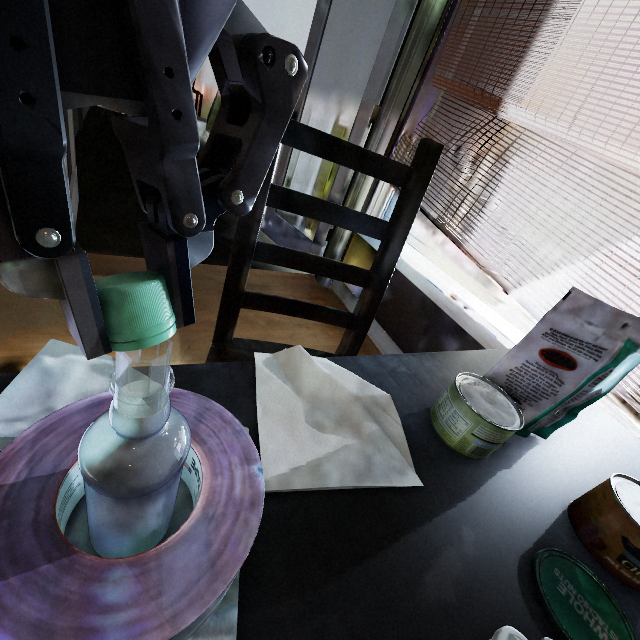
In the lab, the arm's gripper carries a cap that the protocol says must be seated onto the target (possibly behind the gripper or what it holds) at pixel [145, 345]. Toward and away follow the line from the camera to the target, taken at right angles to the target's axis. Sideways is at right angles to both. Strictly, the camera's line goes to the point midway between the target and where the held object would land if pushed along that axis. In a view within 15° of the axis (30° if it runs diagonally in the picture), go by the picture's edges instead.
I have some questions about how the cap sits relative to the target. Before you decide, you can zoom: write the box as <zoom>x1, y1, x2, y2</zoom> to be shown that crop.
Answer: <zoom>50, 260, 210, 420</zoom>
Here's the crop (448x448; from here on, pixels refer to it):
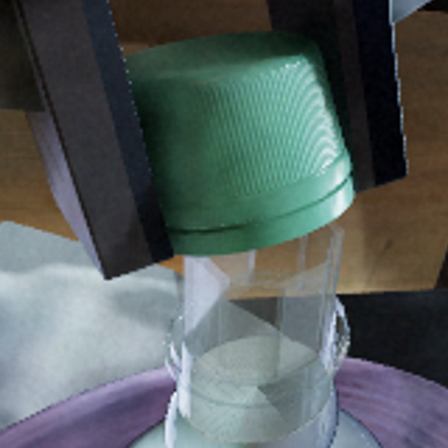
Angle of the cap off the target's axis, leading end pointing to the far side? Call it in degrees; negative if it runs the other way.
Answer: -19
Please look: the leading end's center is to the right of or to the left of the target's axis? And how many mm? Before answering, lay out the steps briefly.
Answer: Leading end at (256, 213), target at (268, 238)
Gap along the axis ≈ 7.8 mm
Pushed straight on, it lands at (254, 255)
Its miss has a component of 12.9 px left
Scale that way ≈ 7.98 px/mm
Offset = 12.9 / 7.98 = 1.6 mm
Final answer: 1.6 mm left
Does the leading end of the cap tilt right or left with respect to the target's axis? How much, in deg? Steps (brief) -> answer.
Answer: Leading end at (256, 213)
20 mm back along its center line: (216, 73)
If it were straight, that would be at (264, 92)
The difference has a component of 50.9 px left
At about 9.16 px/mm, that's 50.9 / 9.16 = 5.6 mm
Its top leans asin(5.6 / 20) = 16° that way, so its leading end points right
Final answer: 16° right
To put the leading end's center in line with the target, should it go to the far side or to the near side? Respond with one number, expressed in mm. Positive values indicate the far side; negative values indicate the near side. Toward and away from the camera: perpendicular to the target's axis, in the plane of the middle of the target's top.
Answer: +3.5
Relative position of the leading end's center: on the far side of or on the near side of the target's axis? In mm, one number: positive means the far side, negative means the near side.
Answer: -3.5
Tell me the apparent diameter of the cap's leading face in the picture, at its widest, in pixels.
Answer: 208
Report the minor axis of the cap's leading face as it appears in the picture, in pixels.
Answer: 67
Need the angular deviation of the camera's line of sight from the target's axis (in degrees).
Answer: 48
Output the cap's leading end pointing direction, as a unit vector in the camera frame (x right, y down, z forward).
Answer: [0.04, 0.92, 0.39]
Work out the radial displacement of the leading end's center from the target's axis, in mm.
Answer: 3.9
